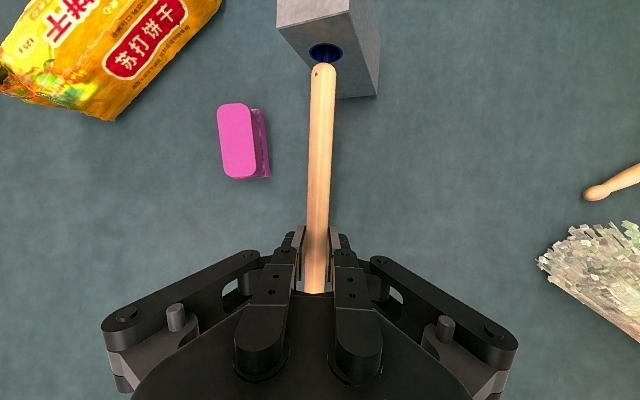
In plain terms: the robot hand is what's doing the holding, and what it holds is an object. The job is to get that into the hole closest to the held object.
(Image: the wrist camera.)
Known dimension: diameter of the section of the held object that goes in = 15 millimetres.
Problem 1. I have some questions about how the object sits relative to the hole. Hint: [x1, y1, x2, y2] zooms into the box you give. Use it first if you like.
[240, 0, 410, 170]
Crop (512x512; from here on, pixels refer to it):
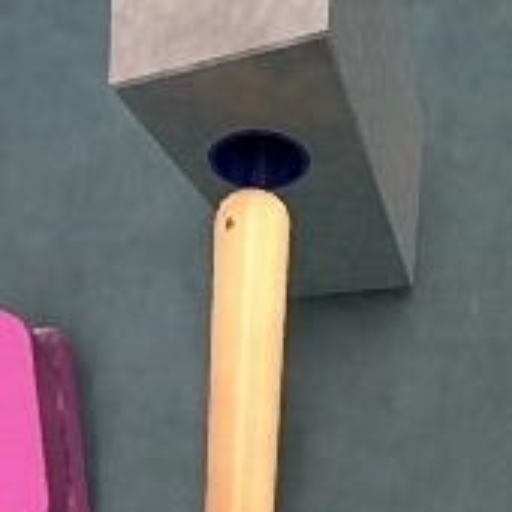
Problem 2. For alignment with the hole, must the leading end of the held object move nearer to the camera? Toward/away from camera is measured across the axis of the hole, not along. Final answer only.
no
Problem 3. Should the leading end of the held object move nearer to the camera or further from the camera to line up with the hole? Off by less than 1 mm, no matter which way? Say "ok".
further
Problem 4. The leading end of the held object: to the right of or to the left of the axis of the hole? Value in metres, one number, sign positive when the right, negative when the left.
-0.0007
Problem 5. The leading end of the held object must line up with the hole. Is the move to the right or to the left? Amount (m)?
right, 0.0007 m
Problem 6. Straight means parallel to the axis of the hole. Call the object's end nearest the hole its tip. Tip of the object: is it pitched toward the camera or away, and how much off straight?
Toward, 7°
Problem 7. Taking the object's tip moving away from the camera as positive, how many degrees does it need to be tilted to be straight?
7°
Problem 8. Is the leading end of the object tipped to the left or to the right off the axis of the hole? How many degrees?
0°
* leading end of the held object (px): (253, 193)
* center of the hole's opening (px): (258, 162)
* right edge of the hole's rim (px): (303, 164)
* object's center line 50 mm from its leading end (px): (242, 451)
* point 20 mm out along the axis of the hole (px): (253, 261)
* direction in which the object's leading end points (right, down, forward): [0.05, -0.97, -0.23]
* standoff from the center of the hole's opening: 0.0109 m
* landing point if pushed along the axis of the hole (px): (256, 135)
